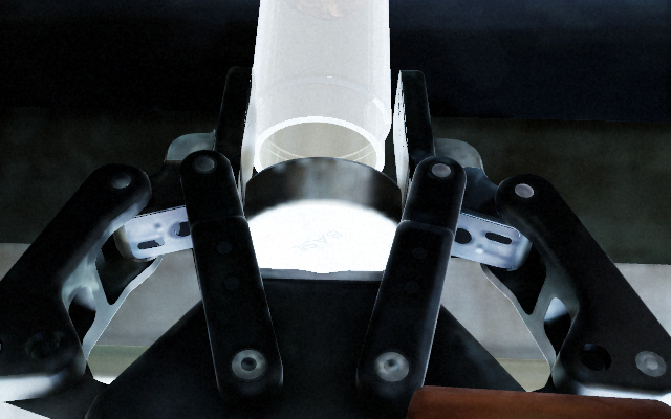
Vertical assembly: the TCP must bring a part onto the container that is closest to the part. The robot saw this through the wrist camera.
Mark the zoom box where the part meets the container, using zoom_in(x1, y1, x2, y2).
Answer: zoom_in(190, 40, 450, 300)
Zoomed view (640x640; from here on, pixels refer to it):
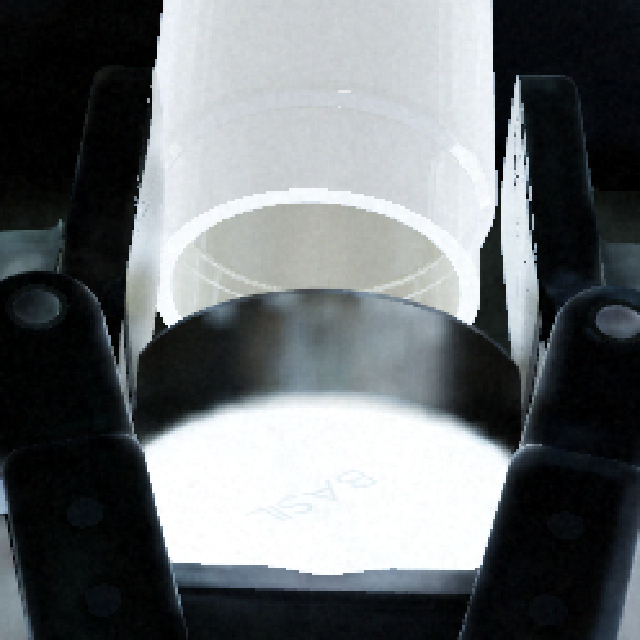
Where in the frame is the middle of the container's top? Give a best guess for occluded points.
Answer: (315, 296)
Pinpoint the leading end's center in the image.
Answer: (327, 402)
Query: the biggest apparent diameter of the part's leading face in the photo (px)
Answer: 403 px
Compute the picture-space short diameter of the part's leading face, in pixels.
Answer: 211 px
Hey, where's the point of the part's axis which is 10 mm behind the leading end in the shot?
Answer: (324, 482)
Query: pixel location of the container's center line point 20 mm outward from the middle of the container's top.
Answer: (308, 440)
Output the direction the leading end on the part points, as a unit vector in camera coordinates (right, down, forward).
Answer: [0.02, -0.86, 0.52]
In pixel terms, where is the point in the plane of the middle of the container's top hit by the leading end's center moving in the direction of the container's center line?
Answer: (332, 272)
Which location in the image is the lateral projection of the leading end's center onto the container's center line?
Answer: (309, 424)
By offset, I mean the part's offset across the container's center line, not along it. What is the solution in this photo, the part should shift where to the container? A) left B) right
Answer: A
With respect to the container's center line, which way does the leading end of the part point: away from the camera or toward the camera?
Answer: toward
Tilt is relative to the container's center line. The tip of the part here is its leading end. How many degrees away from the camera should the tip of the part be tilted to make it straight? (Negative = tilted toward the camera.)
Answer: 2.4°
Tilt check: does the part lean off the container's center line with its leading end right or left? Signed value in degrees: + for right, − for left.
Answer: -0.5
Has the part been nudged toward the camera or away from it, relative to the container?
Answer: Toward it
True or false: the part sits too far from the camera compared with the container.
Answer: False
